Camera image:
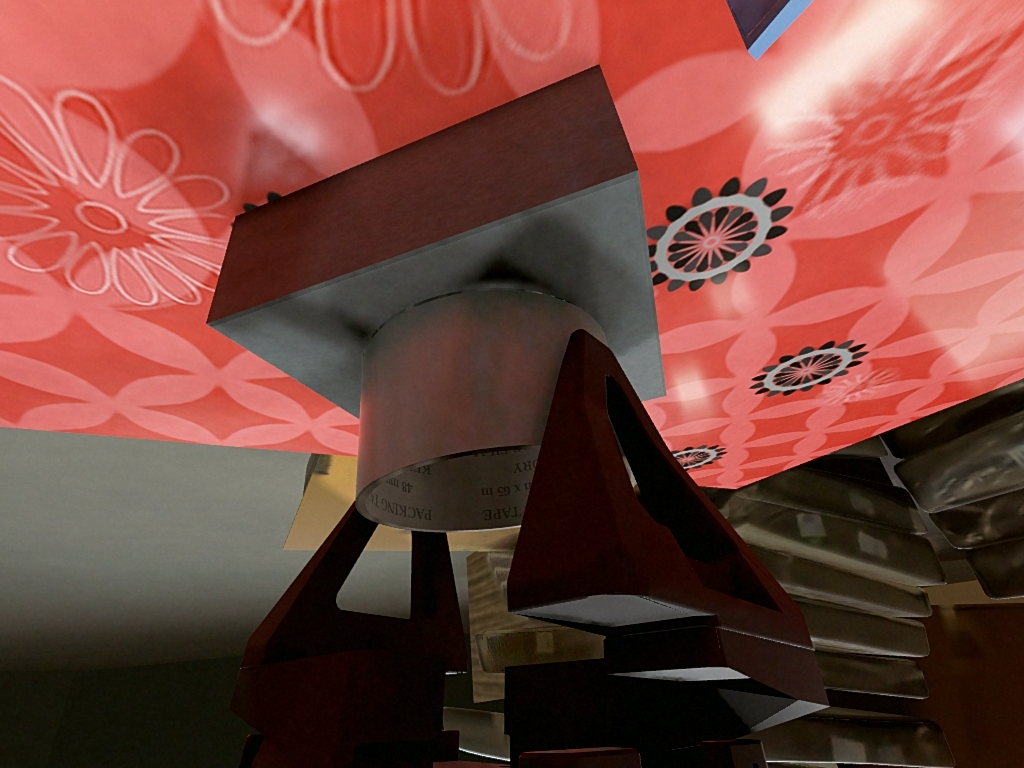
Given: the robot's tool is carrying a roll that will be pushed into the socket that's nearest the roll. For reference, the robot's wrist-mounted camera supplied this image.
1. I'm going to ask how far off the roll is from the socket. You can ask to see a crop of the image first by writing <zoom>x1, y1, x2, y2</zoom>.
<zoom>300, 70, 840, 610</zoom>
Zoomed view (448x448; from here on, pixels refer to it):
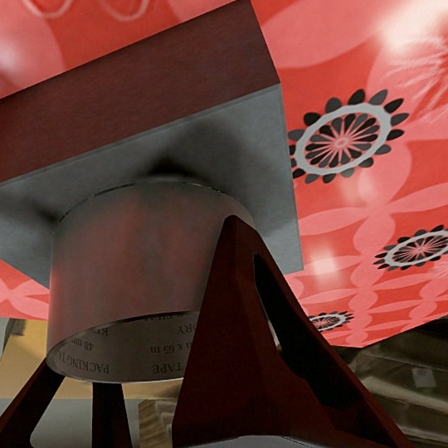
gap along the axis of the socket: 3 mm
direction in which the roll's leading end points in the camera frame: [-0.11, -0.87, 0.49]
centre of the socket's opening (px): (154, 247)
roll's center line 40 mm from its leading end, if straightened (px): (164, 342)
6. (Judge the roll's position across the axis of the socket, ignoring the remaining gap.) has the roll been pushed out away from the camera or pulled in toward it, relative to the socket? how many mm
pulled in toward the camera, 4 mm
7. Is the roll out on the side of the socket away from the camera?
No
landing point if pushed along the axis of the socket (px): (155, 243)
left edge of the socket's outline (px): (55, 256)
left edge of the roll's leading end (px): (55, 258)
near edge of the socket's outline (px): (148, 181)
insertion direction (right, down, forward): [-0.10, -0.86, 0.49]
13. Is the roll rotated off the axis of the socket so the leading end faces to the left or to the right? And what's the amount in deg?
left, 1°
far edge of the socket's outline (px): (158, 290)
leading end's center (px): (155, 249)
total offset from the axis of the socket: 4 mm
